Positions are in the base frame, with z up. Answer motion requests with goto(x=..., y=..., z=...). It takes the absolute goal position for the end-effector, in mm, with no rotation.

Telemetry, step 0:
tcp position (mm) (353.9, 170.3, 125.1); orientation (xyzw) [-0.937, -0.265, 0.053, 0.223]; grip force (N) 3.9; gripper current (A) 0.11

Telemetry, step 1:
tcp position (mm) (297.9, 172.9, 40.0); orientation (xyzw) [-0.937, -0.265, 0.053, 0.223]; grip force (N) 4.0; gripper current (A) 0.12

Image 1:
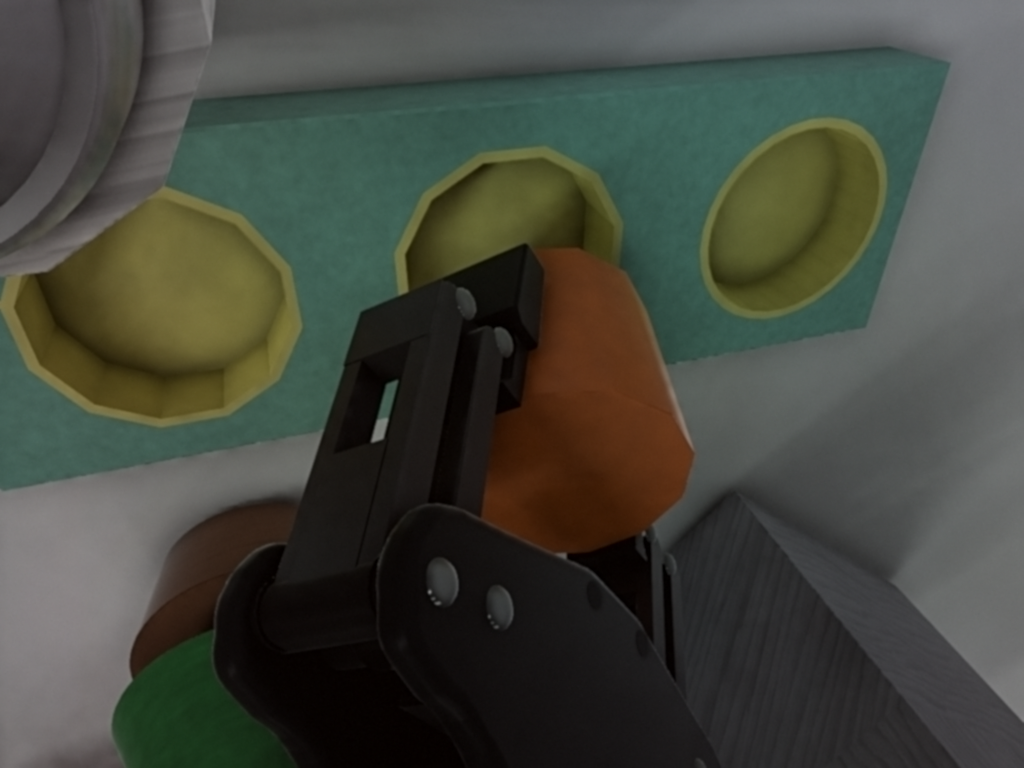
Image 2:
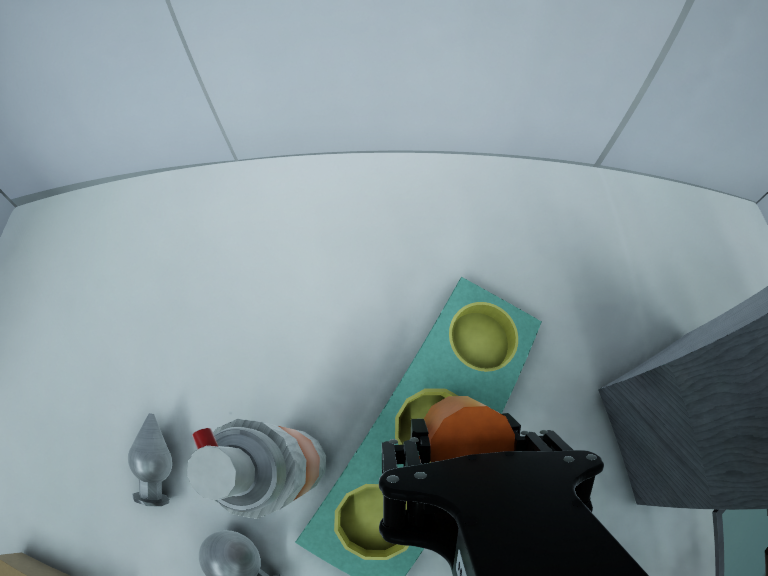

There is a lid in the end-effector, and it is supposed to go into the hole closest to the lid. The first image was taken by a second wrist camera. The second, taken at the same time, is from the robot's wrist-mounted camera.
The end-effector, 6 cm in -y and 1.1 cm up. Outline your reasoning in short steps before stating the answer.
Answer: Now at (297.9, 172.9, 40.0)
Move by (0.0, -60.0, 11.0)
x: 297.9 + 0.0 = 297.9
y: 172.9 - 60.0 = 112.9
z: 40.0 + 11.0 = 51.0
Final answer: goto(x=297.9, y=112.9, z=51.0)
